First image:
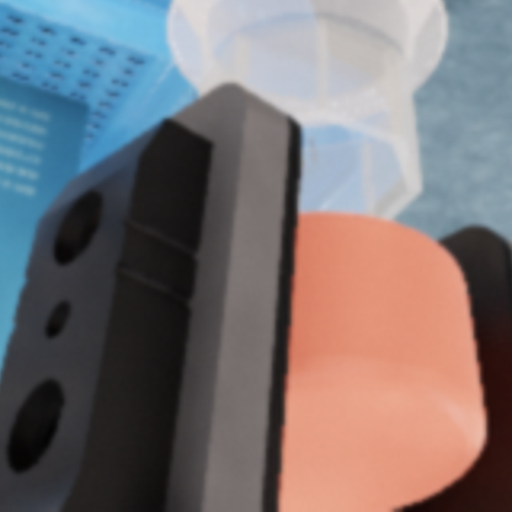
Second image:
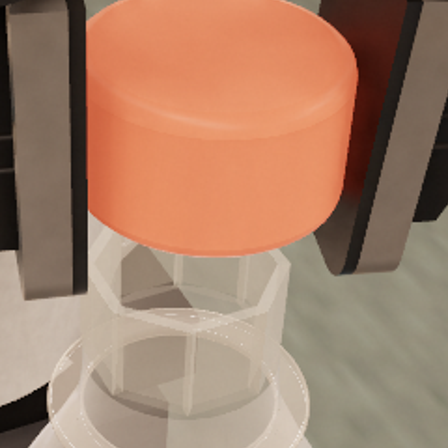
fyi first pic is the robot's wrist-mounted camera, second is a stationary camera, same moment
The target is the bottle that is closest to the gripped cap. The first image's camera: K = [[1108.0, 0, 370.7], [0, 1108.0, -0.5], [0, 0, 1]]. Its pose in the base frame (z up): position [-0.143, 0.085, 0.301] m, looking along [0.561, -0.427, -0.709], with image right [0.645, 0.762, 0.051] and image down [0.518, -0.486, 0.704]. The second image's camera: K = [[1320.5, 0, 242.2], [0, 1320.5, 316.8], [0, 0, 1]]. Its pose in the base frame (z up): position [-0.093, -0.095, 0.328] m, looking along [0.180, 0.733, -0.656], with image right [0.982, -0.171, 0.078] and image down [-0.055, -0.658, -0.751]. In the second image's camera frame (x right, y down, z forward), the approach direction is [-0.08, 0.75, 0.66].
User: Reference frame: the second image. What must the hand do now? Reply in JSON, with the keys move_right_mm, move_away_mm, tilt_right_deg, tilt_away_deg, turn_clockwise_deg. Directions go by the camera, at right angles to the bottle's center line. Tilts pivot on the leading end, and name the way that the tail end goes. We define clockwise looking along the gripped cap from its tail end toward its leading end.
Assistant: {"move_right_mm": -1.6, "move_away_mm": 0.4, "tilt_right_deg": 1, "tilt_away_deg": -2, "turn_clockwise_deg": 0}
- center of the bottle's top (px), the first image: (308, 185)
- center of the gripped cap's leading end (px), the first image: (315, 292)
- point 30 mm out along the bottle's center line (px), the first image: (312, 474)
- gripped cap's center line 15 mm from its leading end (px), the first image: (321, 441)
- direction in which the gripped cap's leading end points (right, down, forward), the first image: [-0.07, -0.69, 0.72]
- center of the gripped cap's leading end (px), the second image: (206, 183)
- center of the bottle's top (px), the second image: (186, 263)
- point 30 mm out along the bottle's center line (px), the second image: (201, 30)
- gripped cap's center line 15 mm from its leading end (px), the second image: (214, 60)
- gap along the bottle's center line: 11.7 mm
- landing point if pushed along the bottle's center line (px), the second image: (200, 266)
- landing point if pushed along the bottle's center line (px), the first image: (313, 193)

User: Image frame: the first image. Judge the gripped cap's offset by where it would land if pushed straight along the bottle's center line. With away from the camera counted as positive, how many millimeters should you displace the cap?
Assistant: -1.6 mm

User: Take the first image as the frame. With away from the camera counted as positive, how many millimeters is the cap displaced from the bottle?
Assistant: 1.6 mm
